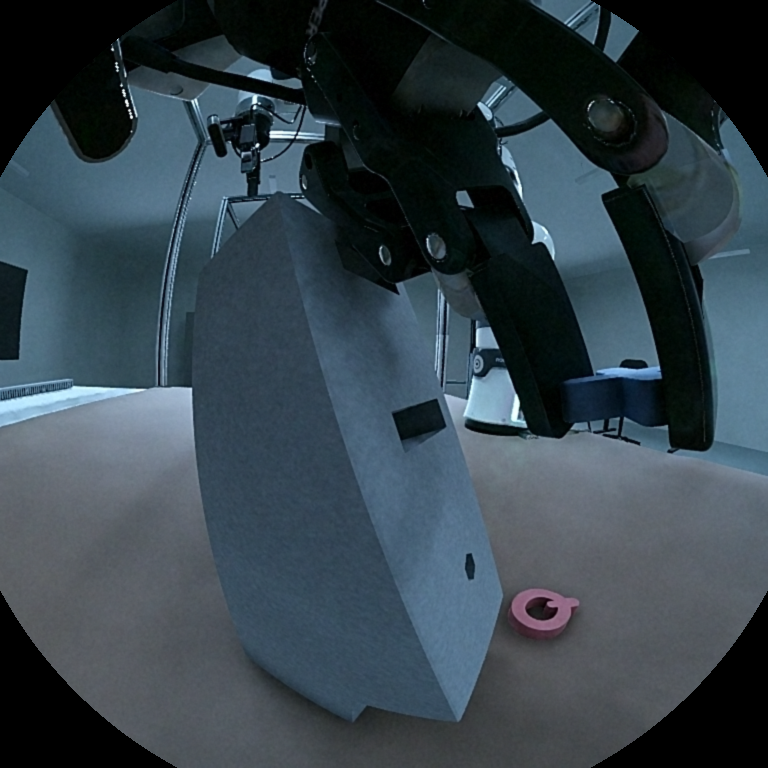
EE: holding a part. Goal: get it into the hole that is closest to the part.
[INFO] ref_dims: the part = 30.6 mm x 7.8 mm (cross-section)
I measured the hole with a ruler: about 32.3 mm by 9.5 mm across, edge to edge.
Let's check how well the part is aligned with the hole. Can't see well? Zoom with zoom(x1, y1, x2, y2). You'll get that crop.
zoom(270, 230, 690, 650)
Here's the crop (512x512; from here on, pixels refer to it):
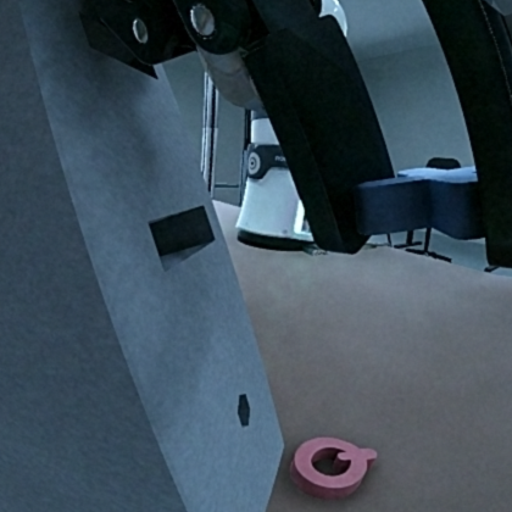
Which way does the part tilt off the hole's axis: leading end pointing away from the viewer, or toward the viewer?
toward
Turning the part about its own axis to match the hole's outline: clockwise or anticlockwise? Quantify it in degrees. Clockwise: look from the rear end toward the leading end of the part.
clockwise, 4 degrees
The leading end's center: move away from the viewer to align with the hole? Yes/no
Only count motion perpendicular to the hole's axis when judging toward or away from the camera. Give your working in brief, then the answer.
Leading end at (355, 209), hole at (187, 232)
Gap along the axis ≈ 34.2 mm
Pushed straight in, it lands at (178, 265)
Its miss has a component of 18.7 px toward the viewer
Scale that way ≈ 1.97 px/mm
Offset = 18.7 / 1.97 = 9.5 mm
Answer: yes
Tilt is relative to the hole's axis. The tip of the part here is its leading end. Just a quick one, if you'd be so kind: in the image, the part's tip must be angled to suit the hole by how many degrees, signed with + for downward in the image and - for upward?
+11°
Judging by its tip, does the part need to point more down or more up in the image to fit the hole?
down
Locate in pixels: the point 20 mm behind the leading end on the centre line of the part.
(457, 193)
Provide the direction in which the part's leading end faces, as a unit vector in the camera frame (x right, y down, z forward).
[-0.92, 0.13, 0.37]
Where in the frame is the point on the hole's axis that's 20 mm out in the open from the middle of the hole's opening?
(275, 203)
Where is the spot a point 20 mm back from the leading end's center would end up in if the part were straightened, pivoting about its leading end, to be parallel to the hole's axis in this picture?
(457, 169)
